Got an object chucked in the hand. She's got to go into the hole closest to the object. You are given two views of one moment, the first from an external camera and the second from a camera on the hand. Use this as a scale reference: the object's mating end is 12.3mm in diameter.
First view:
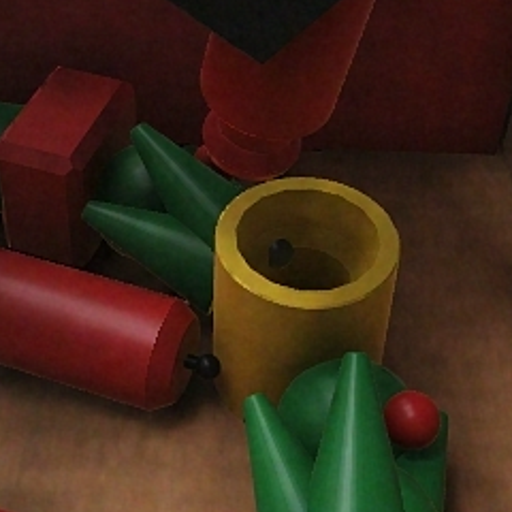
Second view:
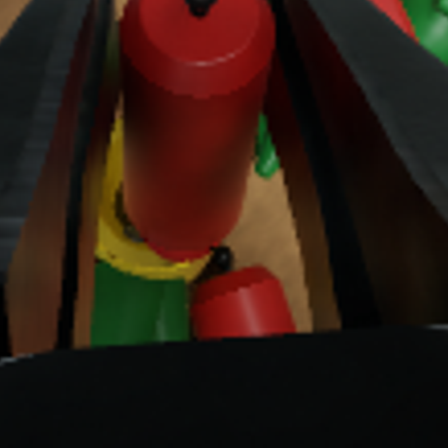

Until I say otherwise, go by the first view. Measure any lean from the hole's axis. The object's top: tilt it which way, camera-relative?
Away from the camera.

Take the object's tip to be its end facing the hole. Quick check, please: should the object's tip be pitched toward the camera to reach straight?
Yes

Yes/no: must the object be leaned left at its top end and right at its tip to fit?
yes

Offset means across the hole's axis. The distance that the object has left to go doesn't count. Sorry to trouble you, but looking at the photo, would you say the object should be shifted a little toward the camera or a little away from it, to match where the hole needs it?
toward

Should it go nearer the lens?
Yes

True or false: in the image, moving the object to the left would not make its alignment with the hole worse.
False
